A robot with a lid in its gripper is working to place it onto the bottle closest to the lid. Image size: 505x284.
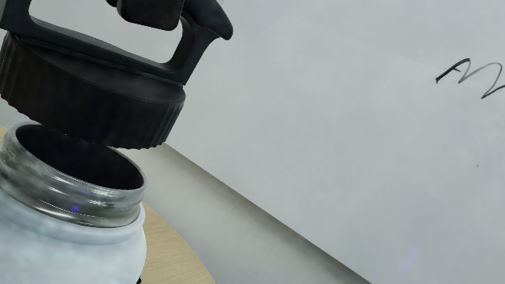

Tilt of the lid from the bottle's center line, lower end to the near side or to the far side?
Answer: far side
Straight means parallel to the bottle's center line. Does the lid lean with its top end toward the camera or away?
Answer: toward
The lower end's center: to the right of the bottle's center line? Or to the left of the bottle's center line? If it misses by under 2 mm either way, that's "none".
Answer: left
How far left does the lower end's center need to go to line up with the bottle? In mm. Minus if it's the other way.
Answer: -7.5
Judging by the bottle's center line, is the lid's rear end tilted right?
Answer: no
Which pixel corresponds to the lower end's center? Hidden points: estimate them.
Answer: (90, 106)
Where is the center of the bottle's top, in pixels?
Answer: (86, 154)
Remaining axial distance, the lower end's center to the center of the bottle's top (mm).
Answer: 19.1 mm
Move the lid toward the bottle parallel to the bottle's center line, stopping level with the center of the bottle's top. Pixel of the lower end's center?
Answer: (69, 146)
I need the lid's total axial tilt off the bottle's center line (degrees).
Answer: 11°
